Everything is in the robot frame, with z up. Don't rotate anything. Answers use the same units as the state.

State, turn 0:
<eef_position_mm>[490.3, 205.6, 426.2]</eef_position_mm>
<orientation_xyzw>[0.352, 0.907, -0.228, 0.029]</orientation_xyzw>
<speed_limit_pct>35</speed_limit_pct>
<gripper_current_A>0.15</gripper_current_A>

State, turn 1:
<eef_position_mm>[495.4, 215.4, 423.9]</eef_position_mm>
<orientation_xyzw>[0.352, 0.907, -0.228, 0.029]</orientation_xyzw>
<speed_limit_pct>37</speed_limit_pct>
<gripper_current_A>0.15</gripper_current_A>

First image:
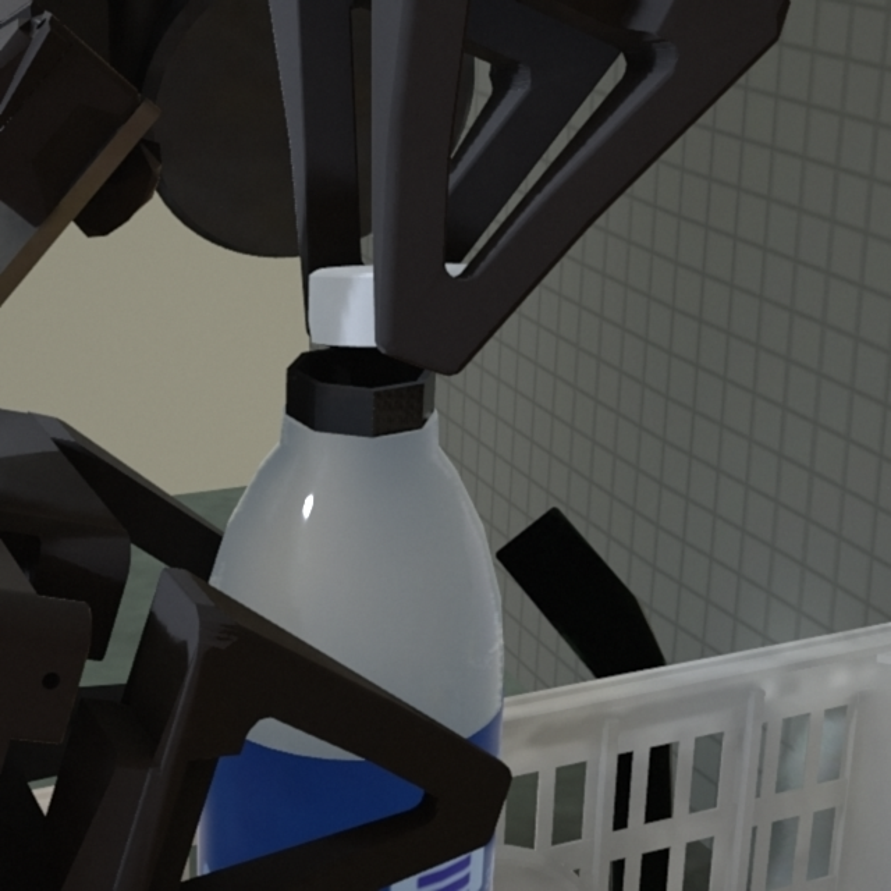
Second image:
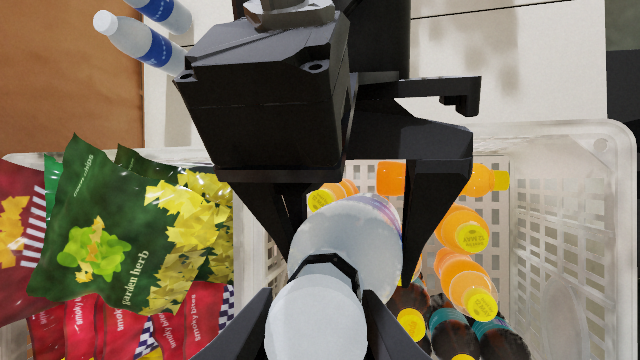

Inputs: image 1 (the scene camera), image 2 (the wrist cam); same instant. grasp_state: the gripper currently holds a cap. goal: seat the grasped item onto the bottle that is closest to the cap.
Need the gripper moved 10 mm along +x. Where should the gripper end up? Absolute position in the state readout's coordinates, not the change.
[505.4, 215.4, 423.9]
